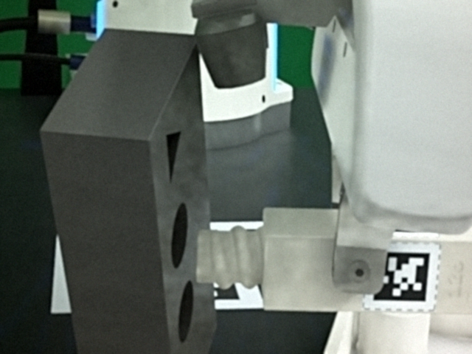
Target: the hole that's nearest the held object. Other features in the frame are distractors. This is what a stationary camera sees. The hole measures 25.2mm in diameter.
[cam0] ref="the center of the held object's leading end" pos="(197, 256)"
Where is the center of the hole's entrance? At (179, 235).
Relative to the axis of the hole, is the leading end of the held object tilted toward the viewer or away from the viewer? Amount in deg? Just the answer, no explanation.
11° toward

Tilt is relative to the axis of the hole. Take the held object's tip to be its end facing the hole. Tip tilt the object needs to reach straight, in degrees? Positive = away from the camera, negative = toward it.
+11°

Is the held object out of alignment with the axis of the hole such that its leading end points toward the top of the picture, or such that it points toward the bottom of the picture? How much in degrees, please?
5° down

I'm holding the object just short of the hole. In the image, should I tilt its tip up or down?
Up
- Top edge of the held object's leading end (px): (198, 229)
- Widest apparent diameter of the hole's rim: 66 px
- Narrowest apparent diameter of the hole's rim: 15 px
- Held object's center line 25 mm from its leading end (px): (263, 257)
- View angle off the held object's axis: 89°
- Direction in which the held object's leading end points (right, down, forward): [-1.00, -0.03, -0.02]
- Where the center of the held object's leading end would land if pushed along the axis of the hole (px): (179, 254)
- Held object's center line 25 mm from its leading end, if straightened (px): (262, 263)
